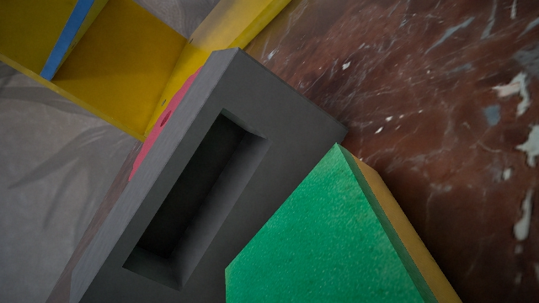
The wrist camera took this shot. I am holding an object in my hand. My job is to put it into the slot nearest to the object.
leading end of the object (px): [298, 221]
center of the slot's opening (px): [200, 201]
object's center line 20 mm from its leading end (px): [308, 255]
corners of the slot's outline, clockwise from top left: [222, 106], [273, 141], [179, 292], [121, 267]
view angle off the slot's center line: 21°
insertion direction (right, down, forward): [-0.36, -0.17, 0.92]
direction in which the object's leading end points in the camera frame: [-0.12, -0.46, 0.88]
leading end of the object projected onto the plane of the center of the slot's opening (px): [277, 206]
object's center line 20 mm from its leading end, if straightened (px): [322, 239]
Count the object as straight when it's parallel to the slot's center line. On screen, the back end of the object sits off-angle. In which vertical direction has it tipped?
Down
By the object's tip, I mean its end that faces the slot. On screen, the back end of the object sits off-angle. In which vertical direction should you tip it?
Up
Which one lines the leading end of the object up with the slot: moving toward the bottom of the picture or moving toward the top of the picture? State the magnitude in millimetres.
6 mm up
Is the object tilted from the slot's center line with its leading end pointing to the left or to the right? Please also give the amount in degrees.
13° right
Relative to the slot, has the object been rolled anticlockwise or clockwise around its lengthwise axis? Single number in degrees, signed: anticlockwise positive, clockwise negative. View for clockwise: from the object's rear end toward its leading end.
1
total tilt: 22°
